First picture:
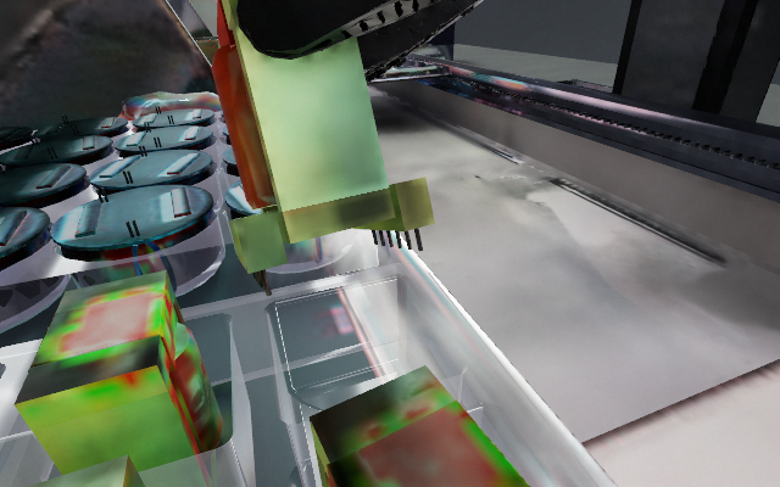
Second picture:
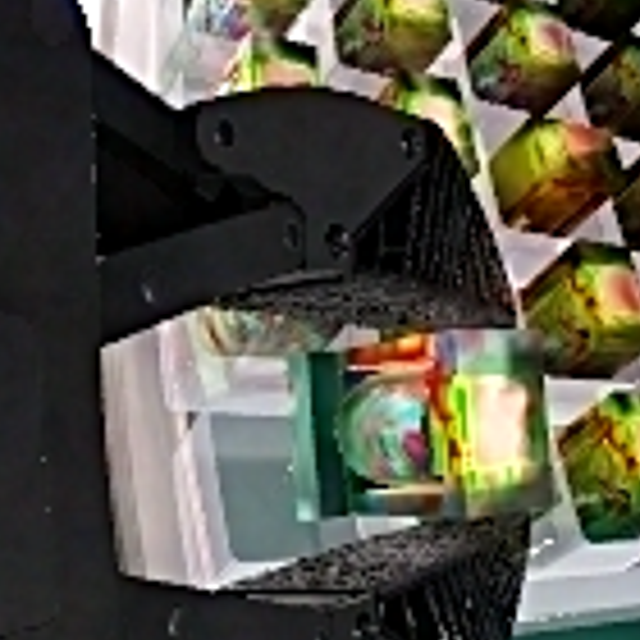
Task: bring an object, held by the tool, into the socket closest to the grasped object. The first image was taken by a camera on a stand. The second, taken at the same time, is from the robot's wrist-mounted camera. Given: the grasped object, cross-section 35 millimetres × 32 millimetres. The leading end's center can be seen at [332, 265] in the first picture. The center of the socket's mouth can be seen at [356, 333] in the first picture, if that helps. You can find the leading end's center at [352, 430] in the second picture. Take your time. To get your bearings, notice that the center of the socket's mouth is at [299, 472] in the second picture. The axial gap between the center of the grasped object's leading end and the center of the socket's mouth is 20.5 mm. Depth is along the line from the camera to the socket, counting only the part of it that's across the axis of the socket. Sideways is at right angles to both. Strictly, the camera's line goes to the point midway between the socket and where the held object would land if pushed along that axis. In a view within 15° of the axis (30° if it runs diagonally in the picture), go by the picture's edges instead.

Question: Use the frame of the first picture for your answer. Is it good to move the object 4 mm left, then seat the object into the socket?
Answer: Not yet. That move goes the wrong way. Tilt the object's top 7 degrees right and 23 degrees closer to the camera, pivoting on its leading end. Twist it 7 degrees clockwise, as seen from its top. Move the object 4 mm right. Then slide it straight in.

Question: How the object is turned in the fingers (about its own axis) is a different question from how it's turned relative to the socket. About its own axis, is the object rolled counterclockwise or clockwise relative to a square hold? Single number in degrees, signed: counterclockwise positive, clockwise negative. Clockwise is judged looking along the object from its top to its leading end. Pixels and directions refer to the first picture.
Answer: 0
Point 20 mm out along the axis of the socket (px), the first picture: [350, 262]
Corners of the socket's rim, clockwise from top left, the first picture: [263, 304], [405, 272], [473, 370], [281, 428]
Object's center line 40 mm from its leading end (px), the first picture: [286, 73]
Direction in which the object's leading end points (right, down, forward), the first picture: [0.21, 0.97, 0.14]
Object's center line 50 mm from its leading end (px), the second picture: [497, 420]
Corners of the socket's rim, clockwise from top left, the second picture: [204, 386], [361, 393], [394, 555], [231, 563]
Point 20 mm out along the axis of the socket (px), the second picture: [335, 432]
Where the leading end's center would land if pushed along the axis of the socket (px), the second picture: [314, 470]
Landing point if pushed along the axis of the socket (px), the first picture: [341, 338]
